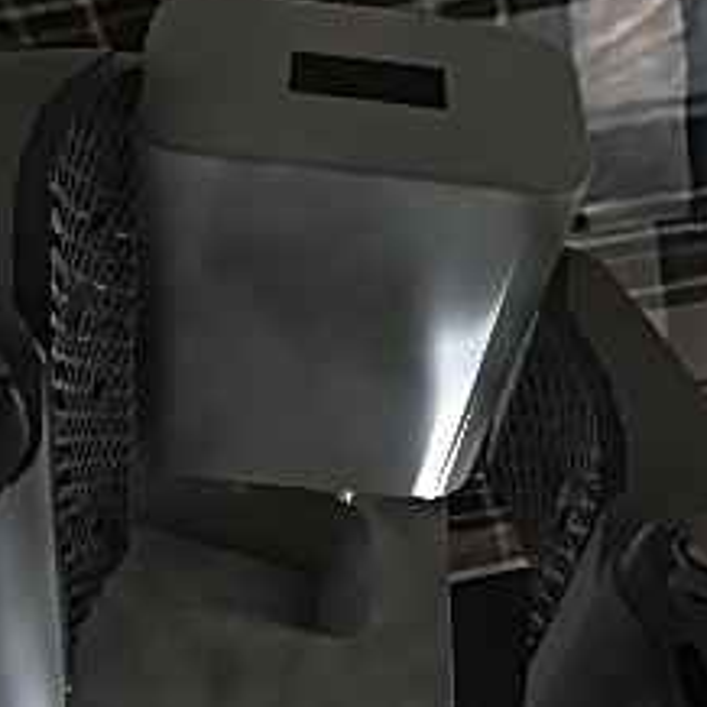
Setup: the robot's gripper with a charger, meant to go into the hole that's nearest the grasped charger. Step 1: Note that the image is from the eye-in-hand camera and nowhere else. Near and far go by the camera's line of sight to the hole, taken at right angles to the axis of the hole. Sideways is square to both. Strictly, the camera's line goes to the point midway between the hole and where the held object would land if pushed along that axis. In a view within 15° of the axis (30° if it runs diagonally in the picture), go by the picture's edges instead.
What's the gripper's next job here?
Tilt the charger's tail end 11.2° to the right and 13.6° further from the camera, pivoting on its leading end. Twist it 2.0° clockwise, as seen from its tail end. Move the charger 2.8 mm to the left and 5.5 mm nearer to the camera. Then push it straight in.
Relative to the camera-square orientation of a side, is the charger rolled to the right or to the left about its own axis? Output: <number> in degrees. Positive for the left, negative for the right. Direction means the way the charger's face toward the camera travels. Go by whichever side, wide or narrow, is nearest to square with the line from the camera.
-6.0
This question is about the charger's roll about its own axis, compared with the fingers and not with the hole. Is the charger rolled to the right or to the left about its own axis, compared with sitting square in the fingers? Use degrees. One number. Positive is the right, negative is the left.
1.2
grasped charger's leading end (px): (292, 480)
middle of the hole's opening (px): (231, 535)
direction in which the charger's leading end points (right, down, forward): [-0.12, 0.62, 0.77]
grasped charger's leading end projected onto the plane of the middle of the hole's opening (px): (267, 519)
